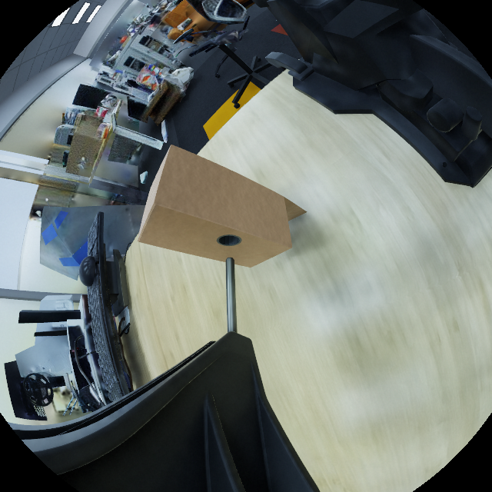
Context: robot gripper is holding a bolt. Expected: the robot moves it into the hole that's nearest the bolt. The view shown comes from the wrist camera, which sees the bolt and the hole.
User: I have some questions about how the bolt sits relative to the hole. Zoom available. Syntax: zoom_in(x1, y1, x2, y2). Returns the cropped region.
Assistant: zoom_in(170, 230, 270, 330)
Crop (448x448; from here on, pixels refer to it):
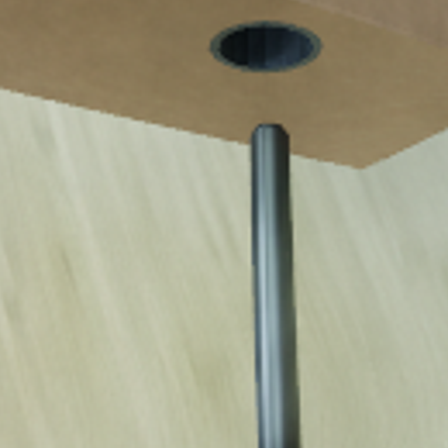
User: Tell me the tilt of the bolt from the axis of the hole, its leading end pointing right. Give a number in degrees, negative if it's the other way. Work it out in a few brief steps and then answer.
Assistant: Leading end at (269, 128)
30 mm back along its center line: (278, 411)
If it were straight, that would be at (275, 411)
The difference has a component of 3.4 px right
At about 10.27 px/mm, that's 3.4 / 10.27 = 0.3 mm
Its back end leans asin(0.3 / 30) = 1° that way, so its leading end points left
Answer: -1
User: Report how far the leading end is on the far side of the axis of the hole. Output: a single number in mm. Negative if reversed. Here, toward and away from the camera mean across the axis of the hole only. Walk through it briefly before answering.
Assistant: Leading end at (269, 128), hole at (265, 48)
Gap along the axis ≈ 8.0 mm
Pushed straight in, it lands at (268, 61)
Its miss has a component of 13.0 px away from the camera
Scale that way ≈ 4.1 px/mm
Offset = 13.0 / 4.1 = 3.2 mm
Answer: 3.2
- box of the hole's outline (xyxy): [219, 26, 312, 68]
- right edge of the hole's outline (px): (313, 48)
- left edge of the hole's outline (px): (218, 48)
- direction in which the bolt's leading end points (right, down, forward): [-0.05, -0.90, 0.44]
